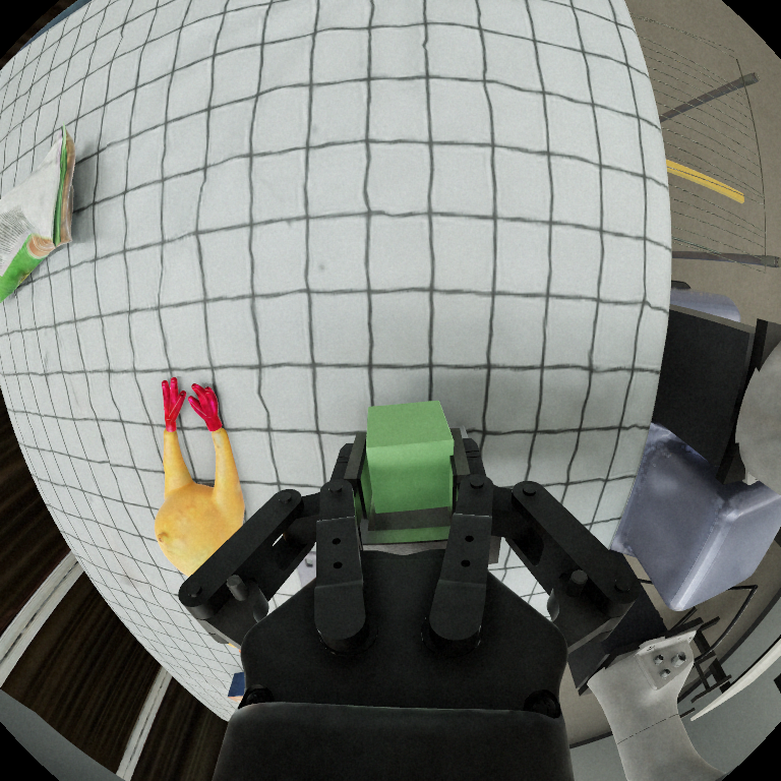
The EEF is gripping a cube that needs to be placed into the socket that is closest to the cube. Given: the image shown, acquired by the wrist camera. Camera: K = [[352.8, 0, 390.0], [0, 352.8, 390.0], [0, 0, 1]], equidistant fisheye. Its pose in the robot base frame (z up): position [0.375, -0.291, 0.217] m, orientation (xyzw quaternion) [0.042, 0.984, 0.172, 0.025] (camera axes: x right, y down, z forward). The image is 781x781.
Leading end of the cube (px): [410, 484]
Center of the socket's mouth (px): [410, 501]
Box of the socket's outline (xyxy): [367, 475, 455, 530]
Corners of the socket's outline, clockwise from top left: [374, 480], [445, 475], [455, 525], [367, 530]
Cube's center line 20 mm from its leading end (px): [408, 451]
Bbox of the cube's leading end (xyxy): [375, 459, 452, 514]
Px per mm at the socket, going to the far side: 1.2
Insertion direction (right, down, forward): [0.09, 0.94, 0.34]
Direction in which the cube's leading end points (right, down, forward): [0.08, 0.91, 0.41]
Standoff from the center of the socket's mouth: 7 mm
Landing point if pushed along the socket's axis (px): [411, 495]
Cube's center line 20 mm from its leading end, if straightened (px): [408, 449]
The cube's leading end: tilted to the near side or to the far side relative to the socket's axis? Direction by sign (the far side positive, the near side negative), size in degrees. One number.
4
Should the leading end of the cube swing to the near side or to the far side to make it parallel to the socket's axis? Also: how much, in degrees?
4° to the near side
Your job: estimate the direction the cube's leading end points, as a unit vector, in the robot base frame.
[0.01, 1.00, -0.08]
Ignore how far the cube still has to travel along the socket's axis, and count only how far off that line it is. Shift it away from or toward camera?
Toward
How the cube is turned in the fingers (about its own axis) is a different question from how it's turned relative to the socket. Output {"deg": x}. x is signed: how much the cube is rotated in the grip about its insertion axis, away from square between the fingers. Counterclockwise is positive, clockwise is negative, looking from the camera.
{"deg": 6}
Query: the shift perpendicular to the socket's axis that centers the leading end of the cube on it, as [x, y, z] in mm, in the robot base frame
[0.7, 0.0, 4.5]
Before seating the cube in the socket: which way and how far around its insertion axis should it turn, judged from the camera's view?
clockwise 3°
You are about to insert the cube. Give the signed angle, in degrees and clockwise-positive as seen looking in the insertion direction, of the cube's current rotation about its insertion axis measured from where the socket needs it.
-3°
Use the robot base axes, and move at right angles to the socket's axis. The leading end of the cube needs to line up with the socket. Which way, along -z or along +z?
+z
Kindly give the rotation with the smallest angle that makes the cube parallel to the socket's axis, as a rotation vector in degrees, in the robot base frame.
[4, 0, 1]
